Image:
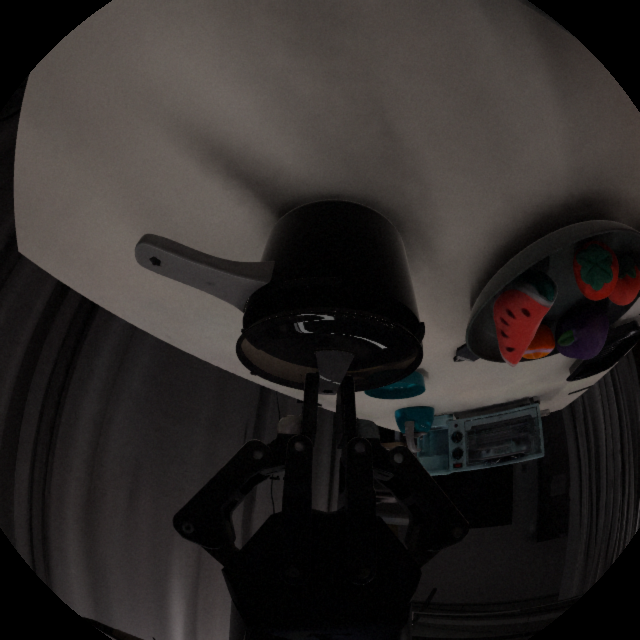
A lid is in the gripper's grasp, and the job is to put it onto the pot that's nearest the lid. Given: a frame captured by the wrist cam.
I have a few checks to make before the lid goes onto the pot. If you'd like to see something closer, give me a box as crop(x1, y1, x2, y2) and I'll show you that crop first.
crop(160, 200, 480, 520)
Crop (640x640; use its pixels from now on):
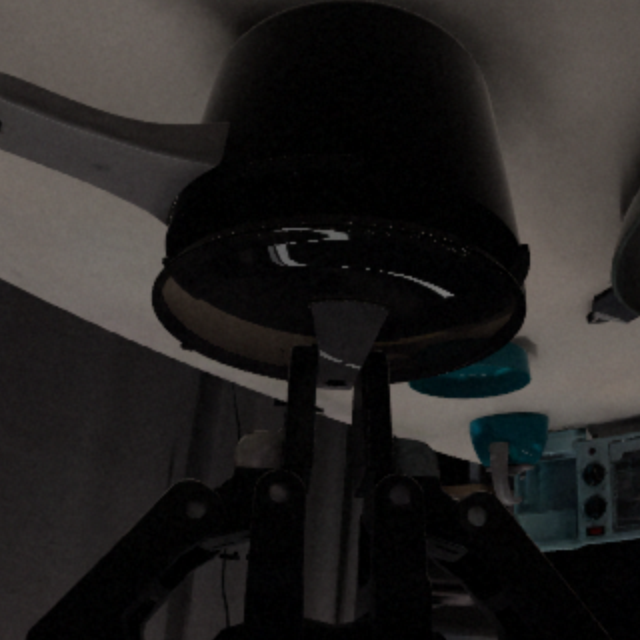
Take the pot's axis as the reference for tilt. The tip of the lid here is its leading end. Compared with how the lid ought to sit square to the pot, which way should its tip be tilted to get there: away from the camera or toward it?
Toward it
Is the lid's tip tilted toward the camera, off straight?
No.
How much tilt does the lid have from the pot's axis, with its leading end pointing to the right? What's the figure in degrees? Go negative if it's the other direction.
-1
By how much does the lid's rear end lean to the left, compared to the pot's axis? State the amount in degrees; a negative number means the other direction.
-1
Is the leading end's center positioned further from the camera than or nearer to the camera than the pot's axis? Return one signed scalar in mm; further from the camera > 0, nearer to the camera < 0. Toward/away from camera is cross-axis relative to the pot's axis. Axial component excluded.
-0.4
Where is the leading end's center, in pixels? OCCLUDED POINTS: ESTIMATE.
(338, 316)
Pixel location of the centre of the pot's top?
(342, 280)
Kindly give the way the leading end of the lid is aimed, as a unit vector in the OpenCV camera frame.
[0.05, -0.84, 0.54]
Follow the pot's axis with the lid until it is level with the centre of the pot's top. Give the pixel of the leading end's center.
(340, 279)
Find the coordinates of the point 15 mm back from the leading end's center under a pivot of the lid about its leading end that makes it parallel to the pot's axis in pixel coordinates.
(335, 363)
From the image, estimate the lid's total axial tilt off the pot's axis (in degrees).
2°
